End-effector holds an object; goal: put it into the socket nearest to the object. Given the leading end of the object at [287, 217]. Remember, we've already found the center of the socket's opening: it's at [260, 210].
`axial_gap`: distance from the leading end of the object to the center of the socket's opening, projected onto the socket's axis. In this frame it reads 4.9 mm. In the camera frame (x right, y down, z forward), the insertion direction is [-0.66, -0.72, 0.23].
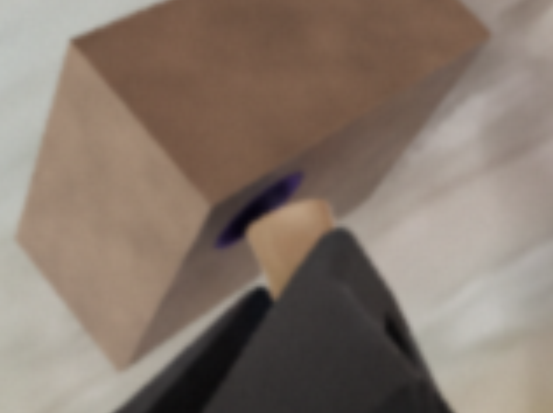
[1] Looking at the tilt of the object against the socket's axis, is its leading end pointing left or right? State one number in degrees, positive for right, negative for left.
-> +20

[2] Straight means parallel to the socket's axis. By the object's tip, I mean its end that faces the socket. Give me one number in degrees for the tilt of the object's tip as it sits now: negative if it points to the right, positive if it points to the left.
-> -20°

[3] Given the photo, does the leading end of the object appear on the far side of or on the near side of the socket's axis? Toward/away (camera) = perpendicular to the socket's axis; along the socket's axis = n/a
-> Near side

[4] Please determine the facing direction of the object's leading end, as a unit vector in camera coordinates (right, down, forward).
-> [-0.36, -0.88, 0.32]

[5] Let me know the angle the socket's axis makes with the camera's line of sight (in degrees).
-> 78°

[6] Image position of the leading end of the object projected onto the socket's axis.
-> [281, 235]

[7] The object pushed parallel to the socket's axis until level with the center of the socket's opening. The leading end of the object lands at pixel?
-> [264, 191]
